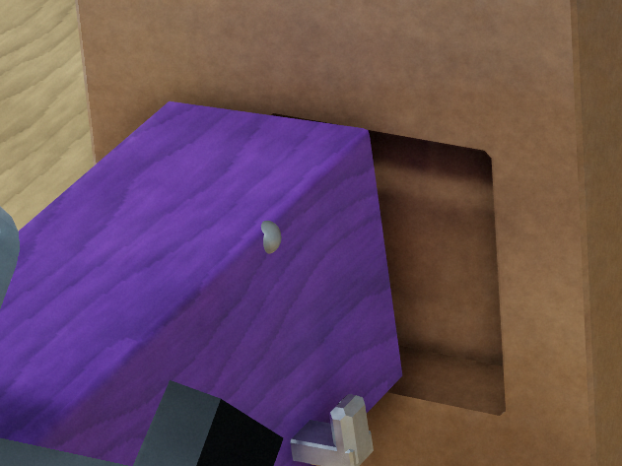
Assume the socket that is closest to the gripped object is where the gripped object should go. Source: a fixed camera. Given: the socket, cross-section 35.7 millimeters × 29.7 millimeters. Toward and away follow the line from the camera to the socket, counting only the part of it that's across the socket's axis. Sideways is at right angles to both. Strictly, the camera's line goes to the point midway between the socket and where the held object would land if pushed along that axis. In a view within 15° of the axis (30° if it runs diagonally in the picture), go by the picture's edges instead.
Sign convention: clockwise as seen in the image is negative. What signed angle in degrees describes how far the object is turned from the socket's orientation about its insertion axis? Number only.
3
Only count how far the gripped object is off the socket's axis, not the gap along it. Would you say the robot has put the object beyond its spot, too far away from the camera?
Yes
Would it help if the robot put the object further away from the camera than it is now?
No
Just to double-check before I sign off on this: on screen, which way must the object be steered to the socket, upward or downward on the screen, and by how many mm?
Downward, 10.5 mm
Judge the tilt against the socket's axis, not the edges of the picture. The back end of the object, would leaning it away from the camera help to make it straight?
No
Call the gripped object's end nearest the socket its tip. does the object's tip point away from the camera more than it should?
no
